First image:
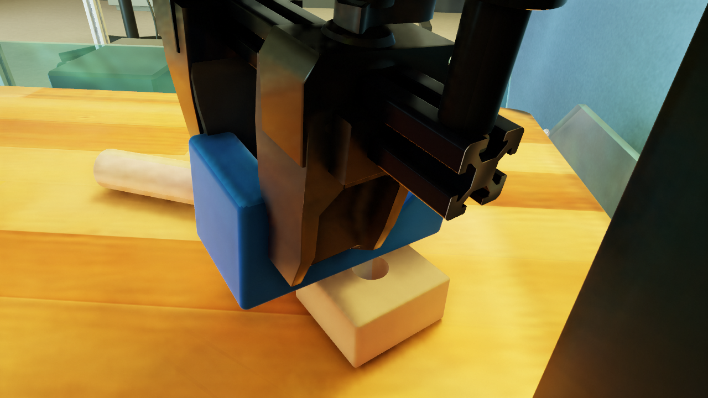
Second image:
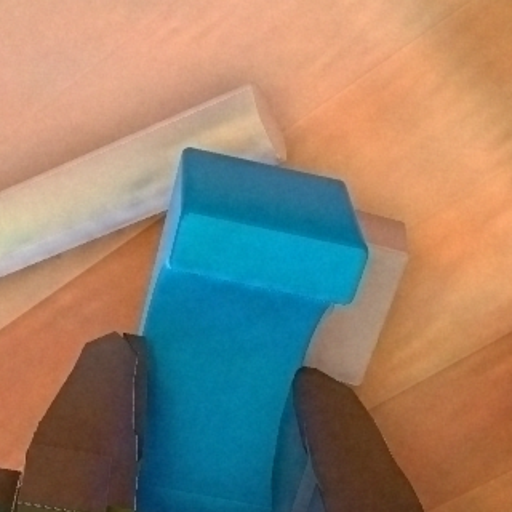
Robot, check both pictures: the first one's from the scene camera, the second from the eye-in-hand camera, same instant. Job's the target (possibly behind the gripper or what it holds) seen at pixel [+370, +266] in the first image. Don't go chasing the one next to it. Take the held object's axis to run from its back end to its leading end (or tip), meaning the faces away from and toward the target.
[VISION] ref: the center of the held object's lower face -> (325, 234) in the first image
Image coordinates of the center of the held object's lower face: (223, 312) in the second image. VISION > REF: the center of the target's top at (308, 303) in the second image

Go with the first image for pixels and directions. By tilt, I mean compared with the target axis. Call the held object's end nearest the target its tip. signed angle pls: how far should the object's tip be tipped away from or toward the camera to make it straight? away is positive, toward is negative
-4°
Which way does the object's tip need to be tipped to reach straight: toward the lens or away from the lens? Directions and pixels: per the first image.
Toward the lens, by 4°.
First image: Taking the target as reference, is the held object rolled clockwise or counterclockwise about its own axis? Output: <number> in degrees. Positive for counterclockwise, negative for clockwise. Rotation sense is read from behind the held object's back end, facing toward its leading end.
-1
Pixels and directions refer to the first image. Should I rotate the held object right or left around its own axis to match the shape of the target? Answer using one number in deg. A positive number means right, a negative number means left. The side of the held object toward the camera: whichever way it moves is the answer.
+1
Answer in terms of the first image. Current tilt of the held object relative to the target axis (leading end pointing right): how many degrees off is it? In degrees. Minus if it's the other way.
-6
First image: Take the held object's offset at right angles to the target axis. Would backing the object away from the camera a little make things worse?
Yes
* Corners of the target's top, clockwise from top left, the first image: (291, 257), (380, 221), (452, 276), (357, 329)
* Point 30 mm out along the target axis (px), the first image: (376, 163)
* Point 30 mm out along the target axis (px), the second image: (302, 392)
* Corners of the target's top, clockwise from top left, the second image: (250, 211), (410, 251), (361, 387), (213, 350)
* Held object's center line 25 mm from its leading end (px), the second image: (227, 384)
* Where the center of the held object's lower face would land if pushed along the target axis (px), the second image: (225, 303)
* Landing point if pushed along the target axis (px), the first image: (325, 243)
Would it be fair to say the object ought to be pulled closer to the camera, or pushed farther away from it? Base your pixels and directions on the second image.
pulled
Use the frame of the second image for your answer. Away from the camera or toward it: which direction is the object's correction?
Toward the camera.
